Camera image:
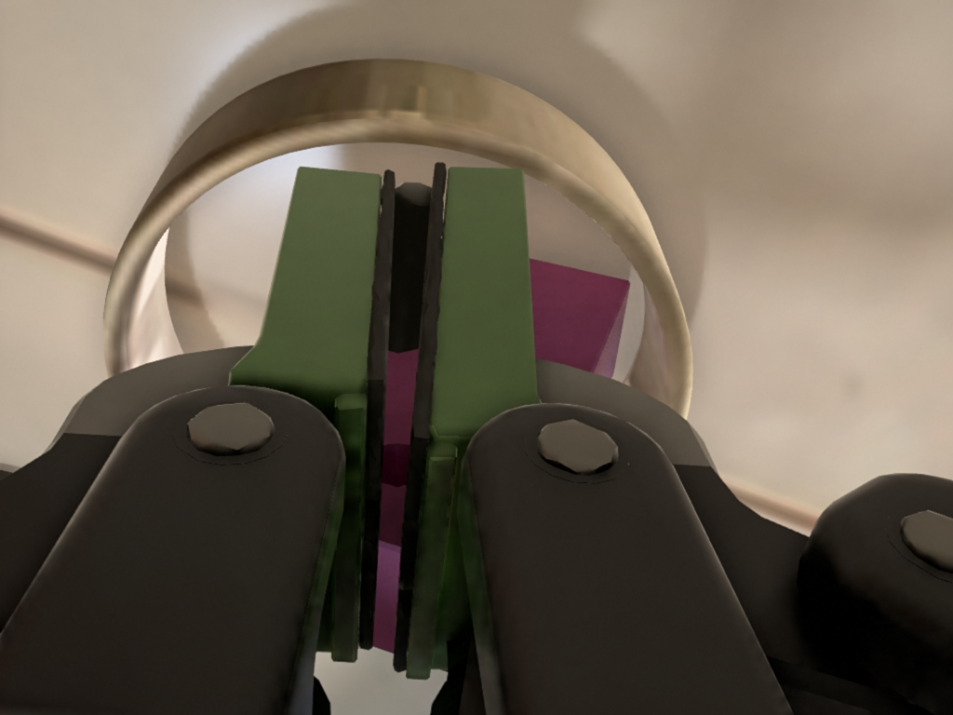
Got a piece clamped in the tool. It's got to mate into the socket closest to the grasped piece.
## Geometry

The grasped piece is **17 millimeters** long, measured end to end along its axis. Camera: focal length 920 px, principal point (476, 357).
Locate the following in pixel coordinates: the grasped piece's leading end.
(397, 338)

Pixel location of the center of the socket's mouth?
(397, 462)

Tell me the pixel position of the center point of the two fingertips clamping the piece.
(401, 292)

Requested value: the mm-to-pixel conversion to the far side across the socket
6.4

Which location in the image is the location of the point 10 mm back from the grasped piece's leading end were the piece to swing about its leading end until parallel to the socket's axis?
(398, 253)

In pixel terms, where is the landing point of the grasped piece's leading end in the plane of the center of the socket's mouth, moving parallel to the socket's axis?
(396, 438)

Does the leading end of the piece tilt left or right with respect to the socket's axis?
Left

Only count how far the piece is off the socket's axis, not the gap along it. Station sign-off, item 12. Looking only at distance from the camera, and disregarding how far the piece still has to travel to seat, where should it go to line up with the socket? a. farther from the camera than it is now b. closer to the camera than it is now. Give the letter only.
b
